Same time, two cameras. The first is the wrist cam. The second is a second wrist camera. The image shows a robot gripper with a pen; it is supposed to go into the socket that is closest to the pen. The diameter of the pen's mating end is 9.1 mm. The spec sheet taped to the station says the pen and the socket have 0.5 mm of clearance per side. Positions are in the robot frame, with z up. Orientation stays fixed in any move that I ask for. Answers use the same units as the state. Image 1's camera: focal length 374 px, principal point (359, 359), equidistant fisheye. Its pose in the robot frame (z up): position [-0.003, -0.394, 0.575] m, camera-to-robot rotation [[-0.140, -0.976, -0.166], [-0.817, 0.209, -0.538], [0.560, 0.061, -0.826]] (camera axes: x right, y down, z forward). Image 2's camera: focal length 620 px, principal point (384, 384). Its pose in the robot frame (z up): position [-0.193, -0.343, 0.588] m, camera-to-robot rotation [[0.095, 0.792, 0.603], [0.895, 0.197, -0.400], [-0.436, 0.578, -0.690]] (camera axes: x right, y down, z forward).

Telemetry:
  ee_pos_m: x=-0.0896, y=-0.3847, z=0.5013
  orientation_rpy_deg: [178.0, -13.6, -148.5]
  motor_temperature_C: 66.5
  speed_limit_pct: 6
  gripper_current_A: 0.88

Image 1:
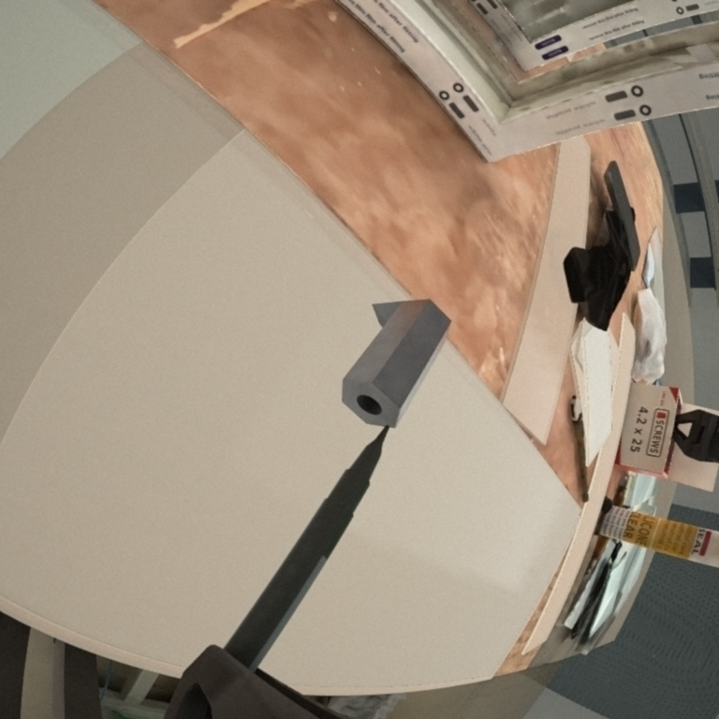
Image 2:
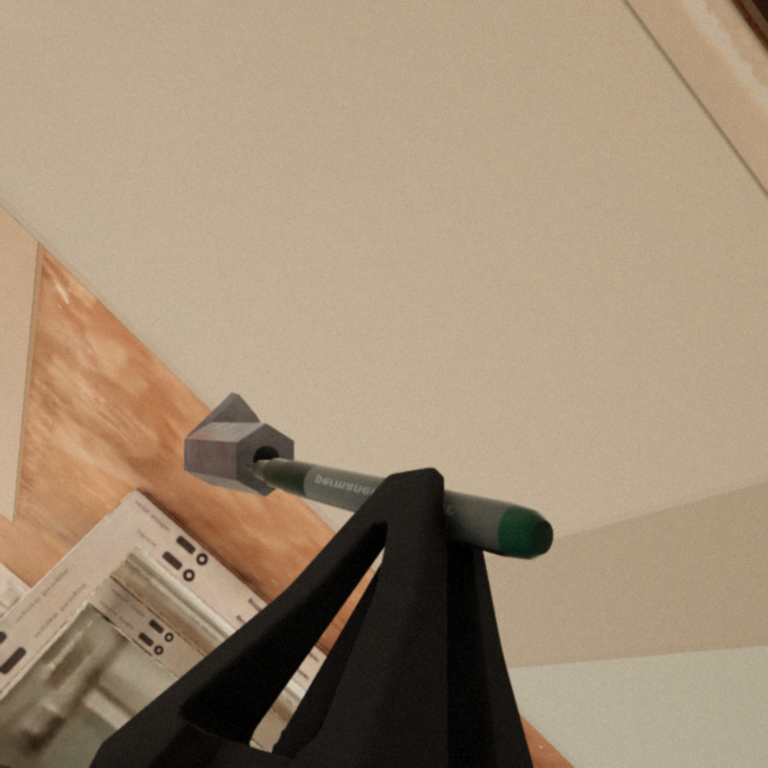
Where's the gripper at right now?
x=-0.0896, y=-0.3847, z=0.5013
